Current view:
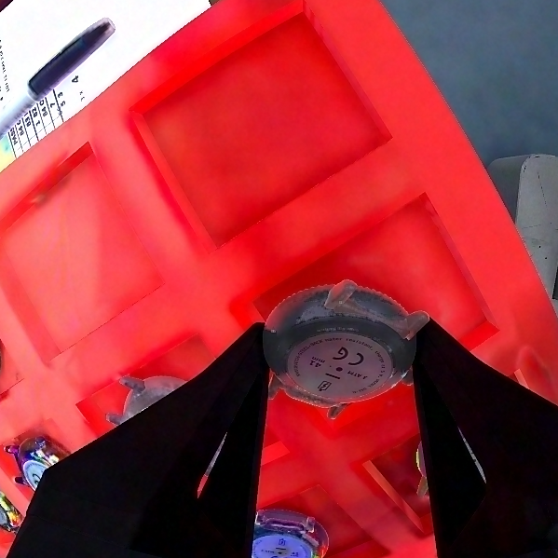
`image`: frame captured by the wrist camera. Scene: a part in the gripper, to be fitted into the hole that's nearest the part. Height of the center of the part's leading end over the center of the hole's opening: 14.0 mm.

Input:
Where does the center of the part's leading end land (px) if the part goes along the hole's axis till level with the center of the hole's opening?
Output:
(337, 322)
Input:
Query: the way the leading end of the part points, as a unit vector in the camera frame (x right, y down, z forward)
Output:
[-0.02, -0.46, 0.89]
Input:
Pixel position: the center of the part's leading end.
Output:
(339, 338)
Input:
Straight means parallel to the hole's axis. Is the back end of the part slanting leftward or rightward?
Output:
It slants leftward.
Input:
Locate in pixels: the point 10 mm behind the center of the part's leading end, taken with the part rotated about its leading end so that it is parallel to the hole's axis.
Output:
(341, 352)
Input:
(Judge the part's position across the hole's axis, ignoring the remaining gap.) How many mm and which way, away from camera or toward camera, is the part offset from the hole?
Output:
3.5 mm toward the camera.
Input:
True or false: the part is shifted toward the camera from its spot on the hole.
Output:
True
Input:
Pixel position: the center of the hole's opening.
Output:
(377, 321)
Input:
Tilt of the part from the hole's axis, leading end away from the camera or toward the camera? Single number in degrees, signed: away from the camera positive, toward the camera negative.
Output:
-23
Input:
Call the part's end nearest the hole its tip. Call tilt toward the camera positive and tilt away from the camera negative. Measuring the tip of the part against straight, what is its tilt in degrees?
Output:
+23°
